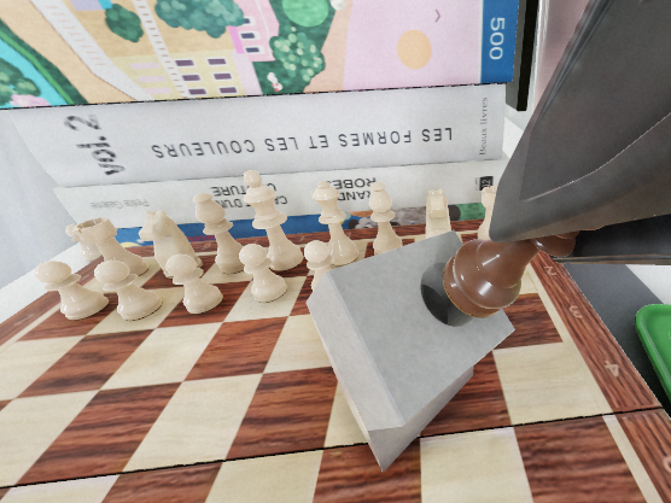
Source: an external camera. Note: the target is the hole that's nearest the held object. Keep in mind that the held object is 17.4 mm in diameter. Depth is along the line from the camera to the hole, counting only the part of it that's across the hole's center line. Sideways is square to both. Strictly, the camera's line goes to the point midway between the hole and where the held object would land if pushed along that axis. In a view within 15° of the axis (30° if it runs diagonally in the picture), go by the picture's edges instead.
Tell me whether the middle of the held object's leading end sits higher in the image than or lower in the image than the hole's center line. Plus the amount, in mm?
lower, 1.5 mm
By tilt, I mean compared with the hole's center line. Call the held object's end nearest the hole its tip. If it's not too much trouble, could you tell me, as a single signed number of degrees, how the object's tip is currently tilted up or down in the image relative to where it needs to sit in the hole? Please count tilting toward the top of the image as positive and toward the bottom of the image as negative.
-5.0°
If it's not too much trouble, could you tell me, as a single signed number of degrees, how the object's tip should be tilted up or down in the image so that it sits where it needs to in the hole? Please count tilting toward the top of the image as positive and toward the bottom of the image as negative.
+5.0°
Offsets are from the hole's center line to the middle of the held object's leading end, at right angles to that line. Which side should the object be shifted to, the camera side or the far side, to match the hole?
The far side, 1.4 mm.
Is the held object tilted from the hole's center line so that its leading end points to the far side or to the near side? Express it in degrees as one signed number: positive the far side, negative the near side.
+3.6
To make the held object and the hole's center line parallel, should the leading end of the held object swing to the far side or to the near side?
near side
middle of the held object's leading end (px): (473, 284)
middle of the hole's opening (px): (450, 292)
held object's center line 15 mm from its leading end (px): (510, 253)
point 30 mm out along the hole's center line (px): (530, 239)
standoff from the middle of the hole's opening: 10.5 mm
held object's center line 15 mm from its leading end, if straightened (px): (516, 257)
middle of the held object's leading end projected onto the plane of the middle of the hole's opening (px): (450, 299)
